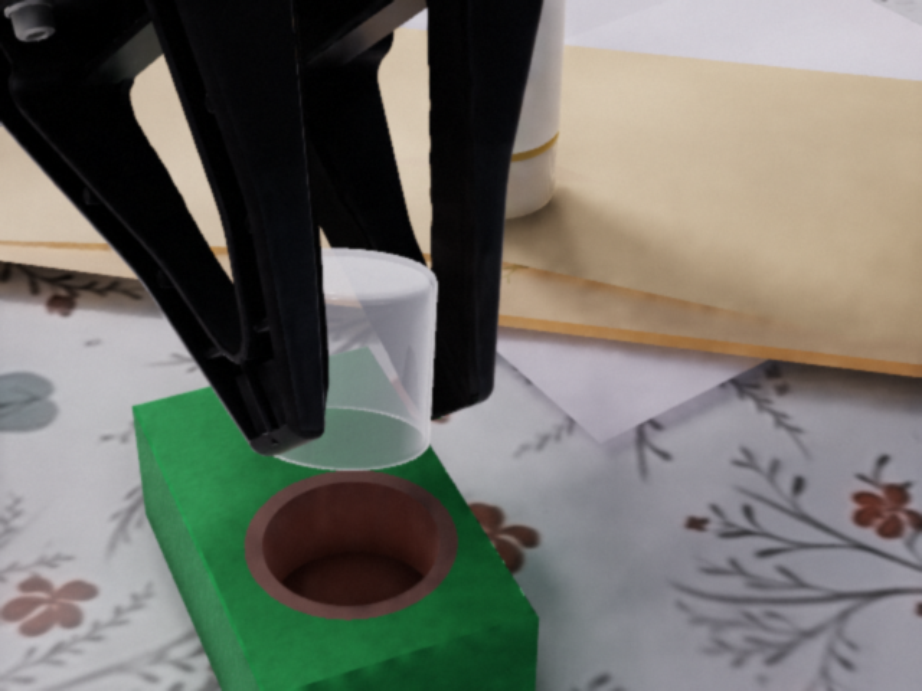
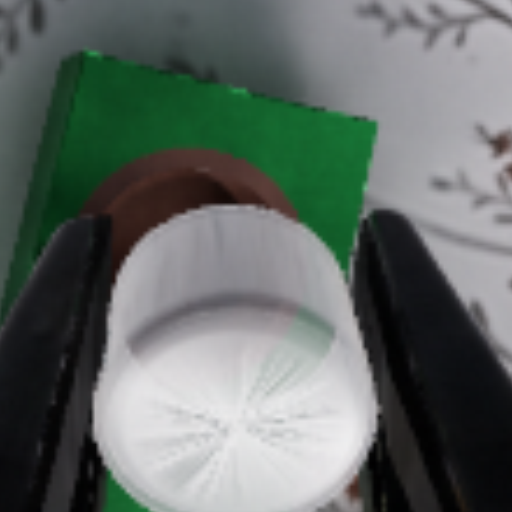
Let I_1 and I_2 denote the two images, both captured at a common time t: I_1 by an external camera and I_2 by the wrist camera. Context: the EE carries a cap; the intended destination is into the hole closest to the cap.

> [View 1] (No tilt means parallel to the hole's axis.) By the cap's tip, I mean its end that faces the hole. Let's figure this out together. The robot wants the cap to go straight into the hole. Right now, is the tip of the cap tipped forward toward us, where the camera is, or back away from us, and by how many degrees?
Forward toward us, 20 degrees.

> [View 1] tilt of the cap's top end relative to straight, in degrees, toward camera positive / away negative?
-20°

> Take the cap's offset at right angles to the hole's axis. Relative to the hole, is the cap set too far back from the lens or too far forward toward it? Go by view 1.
Too far back from the lens, 2.0 mm.

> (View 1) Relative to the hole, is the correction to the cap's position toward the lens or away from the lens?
Toward the lens

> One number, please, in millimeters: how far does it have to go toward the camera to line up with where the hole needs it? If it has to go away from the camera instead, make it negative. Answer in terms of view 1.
+2.0 mm

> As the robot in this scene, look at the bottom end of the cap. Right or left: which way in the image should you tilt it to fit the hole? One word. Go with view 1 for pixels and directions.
right

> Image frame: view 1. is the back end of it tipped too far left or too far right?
right

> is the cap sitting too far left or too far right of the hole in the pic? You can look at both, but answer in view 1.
too far left
